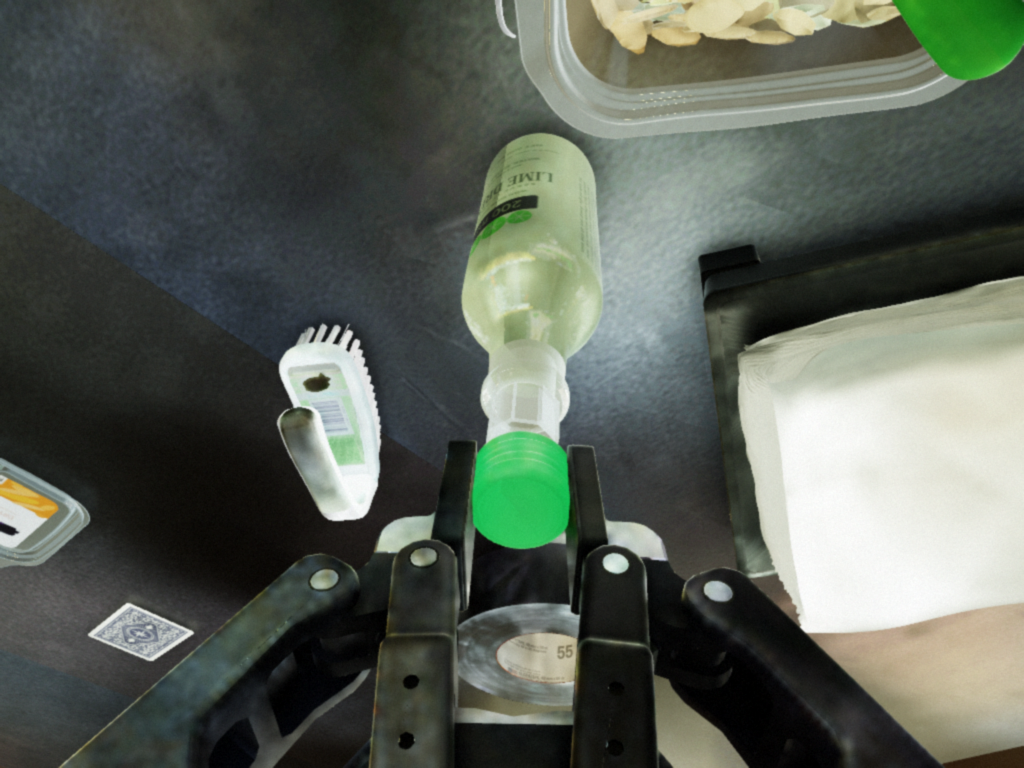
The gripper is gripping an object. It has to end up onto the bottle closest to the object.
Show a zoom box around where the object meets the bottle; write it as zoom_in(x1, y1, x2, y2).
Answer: zoom_in(420, 410, 580, 570)
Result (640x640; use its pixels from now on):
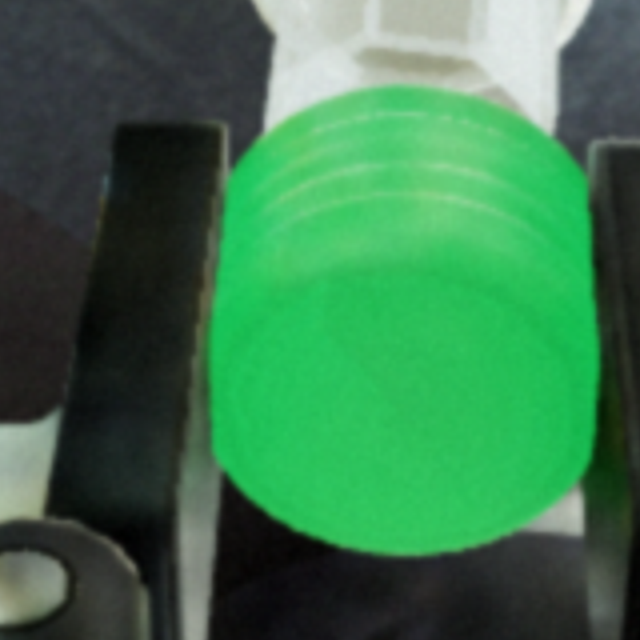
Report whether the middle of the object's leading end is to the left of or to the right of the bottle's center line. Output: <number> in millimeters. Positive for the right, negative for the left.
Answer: 0.7
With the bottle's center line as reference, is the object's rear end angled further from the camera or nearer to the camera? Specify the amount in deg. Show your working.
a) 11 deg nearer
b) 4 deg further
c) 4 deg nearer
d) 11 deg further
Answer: If it were straight, the object would be seen about 48° from end-on
It's seen about 37° from end-on
Its rear end leans 48 - 37 = 11° nearer to the camera, so its leading end points further from the camera
=> a
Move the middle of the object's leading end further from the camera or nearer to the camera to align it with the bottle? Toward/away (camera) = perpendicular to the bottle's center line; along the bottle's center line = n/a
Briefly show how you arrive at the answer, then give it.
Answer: Leading end at [410, 229], bottle at [406, 138]
Gap along the axis ≈ 4.9 mm
Pushed straight on, it lands at [414, 175]
Its miss has a component of 36.4 px further from the camera
Scale that way ≈ 10.33 px/mm
Offset = 36.4 / 10.33 = 3.5 mm
=> nearer
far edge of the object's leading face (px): [400, 377]
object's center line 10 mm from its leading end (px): [404, 327]
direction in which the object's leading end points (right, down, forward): [0.05, -0.50, 0.86]
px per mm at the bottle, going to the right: 15.1
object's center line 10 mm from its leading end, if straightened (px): [402, 349]
